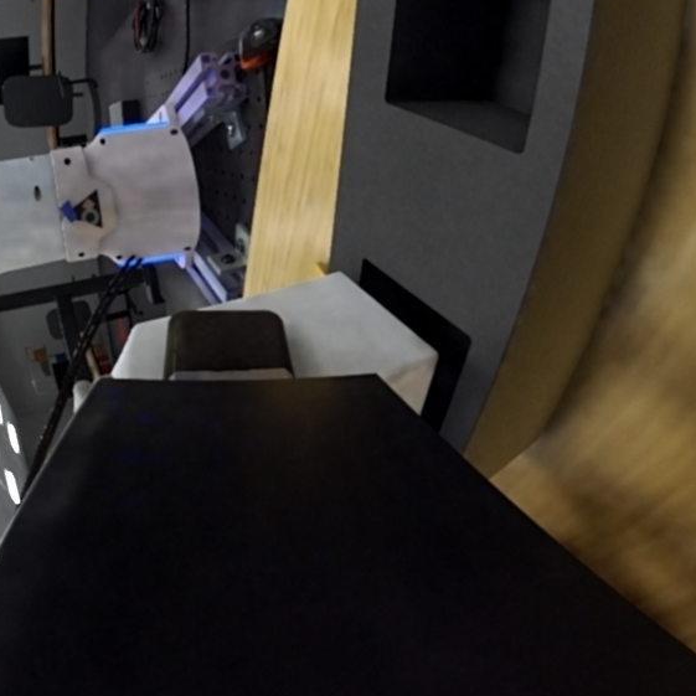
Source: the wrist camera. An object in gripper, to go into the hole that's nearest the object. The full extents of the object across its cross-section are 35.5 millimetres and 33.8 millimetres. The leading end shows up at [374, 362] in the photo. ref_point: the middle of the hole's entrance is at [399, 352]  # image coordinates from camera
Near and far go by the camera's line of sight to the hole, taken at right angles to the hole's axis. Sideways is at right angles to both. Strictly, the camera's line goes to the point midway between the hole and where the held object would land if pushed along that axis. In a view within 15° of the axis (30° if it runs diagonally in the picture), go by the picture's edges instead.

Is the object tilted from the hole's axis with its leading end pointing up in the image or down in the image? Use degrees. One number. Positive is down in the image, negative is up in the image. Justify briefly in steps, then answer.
Leading end at [374, 362]
10 mm back along its center line: [340, 377]
If it were straight, that would be at [340, 377]
The difference has a component of 0.2 px up in the image
At about 4.26 px/mm, that's 0.2 / 4.26 = 0.0 mm
Its back end leans asin(0.0 / 10) = 0° that way
So: 0
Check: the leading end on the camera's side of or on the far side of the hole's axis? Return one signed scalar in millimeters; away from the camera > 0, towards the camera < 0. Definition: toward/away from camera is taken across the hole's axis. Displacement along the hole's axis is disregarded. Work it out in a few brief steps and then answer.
Leading end at [374, 362], hole at [399, 352]
Gap along the axis ≈ 4.6 mm
Pushed straight in, it lands at [389, 356]
Its miss has a component of 11.0 px away from the camera
Scale that way ≈ 2.38 px/mm
Offset = 11.0 / 2.38 = 4.6 mm
So: +4.6
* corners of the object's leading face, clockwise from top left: [340, 269], [441, 352], [408, 453], [327, 368]
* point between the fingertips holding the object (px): [229, 388]
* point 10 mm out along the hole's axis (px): [366, 367]
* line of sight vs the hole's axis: 54°
